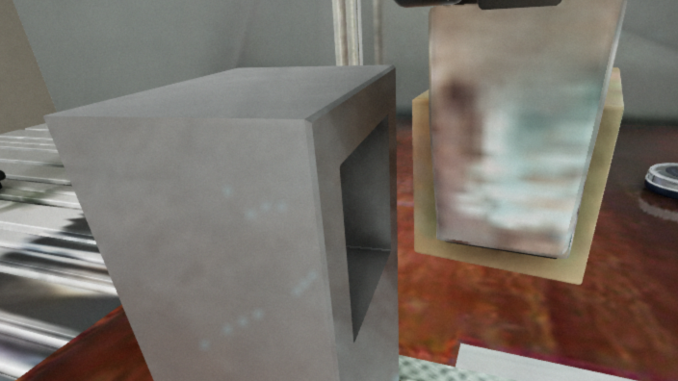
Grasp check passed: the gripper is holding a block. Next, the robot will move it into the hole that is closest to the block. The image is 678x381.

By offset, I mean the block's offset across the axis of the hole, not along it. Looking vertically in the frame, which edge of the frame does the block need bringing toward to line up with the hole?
The bottom edge

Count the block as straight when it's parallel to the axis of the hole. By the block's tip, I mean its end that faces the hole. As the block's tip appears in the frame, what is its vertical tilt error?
Tip tilted up

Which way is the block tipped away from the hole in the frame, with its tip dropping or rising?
rising

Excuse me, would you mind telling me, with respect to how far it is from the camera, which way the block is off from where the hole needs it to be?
Too far from the camera

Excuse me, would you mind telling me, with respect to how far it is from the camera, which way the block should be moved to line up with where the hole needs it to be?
Nearer the camera

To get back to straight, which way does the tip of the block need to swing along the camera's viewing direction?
Toward the camera

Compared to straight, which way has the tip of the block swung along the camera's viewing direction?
Away from the camera
